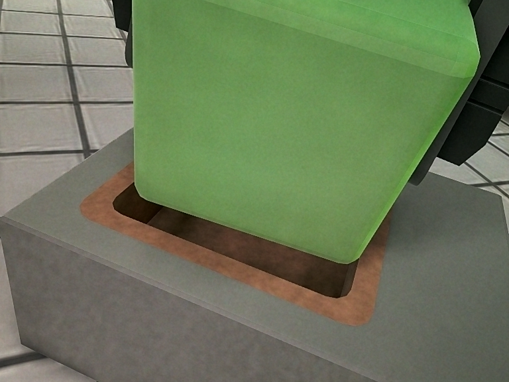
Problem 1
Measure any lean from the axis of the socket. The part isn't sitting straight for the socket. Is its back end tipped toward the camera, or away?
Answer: Toward
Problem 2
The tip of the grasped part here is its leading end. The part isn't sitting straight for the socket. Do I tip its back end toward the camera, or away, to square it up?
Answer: Away
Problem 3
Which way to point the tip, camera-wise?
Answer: Toward the camera.
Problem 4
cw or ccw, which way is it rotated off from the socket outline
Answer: ccw
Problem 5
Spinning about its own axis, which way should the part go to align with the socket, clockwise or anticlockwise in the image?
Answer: It should go clockwise.
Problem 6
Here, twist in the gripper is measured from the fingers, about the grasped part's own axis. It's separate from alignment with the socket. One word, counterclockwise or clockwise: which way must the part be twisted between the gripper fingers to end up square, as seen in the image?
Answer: clockwise
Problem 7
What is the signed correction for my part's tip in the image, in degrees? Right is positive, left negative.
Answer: 2°
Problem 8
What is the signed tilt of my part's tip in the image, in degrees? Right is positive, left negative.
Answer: -2°
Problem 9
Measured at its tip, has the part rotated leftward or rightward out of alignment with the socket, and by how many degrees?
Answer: Leftward, 2°
